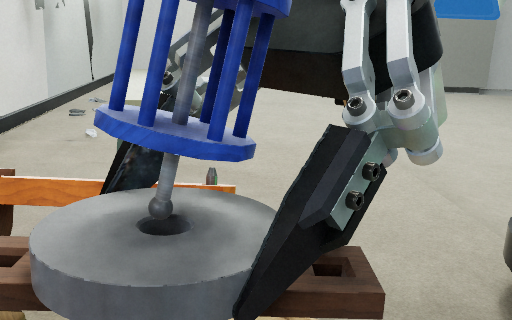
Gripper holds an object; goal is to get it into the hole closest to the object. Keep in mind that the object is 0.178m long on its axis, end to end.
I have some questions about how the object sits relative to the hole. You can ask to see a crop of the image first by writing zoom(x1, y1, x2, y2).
zoom(100, 130, 230, 260)
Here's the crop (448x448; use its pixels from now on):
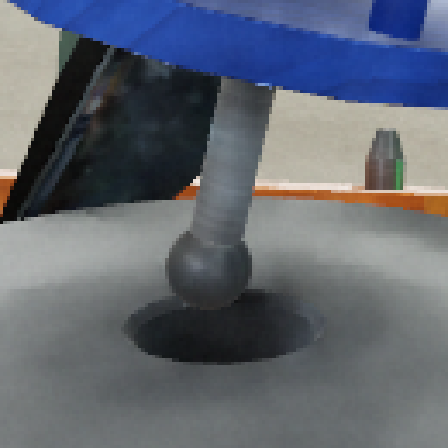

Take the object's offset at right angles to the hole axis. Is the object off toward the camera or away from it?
away

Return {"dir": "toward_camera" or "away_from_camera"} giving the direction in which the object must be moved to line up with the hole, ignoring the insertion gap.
{"dir": "toward_camera"}

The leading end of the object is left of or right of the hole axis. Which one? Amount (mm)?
2.3 mm left

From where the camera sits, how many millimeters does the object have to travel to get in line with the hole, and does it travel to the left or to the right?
2.3 mm, to the right

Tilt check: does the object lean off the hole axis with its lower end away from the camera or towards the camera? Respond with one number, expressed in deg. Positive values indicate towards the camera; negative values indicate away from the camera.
2
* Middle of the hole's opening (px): (225, 325)
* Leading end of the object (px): (200, 306)
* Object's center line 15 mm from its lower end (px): (233, 155)
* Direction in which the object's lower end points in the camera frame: [-0.24, 0.96, 0.18]
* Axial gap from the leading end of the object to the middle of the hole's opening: 1.0 mm
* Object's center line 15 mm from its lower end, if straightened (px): (199, 153)
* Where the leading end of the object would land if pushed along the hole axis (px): (200, 316)
